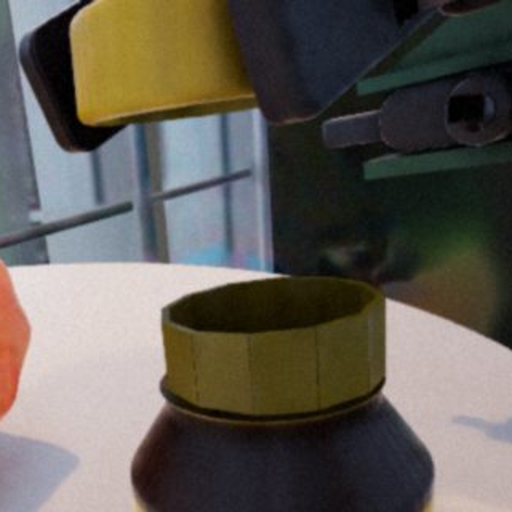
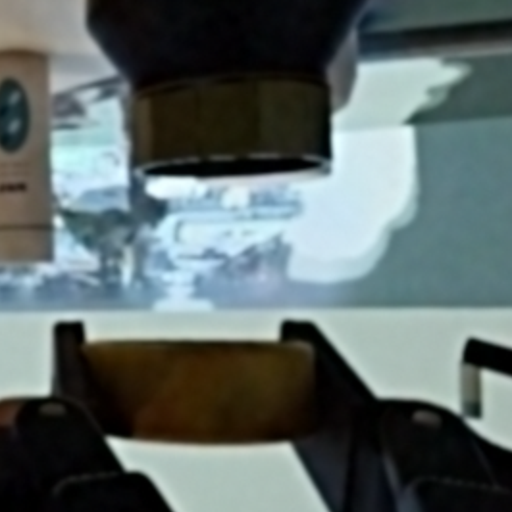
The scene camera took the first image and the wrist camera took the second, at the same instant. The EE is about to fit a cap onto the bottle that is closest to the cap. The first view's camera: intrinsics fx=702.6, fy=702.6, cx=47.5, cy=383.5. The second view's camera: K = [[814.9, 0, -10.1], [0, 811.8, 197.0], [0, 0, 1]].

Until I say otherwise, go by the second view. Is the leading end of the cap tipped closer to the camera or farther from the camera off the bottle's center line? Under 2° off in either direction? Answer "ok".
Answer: farther
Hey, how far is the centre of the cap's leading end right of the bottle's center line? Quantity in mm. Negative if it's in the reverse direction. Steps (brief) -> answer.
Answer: Leading end at [191, 340], bottle at [230, 169]
Gap along the axis ≈ 31.4 mm
Pushed straight on, it lands at [184, 172]
Its miss has a component of 45.7 px left
Scale that way ≈ 5.52 px/mm
Offset = 45.7 / 5.52 = 8.3 mm
=> -8.3
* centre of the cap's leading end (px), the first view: [208, 111]
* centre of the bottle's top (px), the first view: [265, 302]
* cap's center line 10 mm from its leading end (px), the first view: [204, 43]
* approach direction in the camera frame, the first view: [0.16, 0.93, 0.34]
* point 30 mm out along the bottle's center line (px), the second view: [238, 331]
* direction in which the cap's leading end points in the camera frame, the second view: [0.01, -0.99, 0.15]
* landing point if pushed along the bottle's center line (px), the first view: [222, 299]
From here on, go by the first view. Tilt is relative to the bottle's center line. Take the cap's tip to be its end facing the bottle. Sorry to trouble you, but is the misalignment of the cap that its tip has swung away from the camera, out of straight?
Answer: No
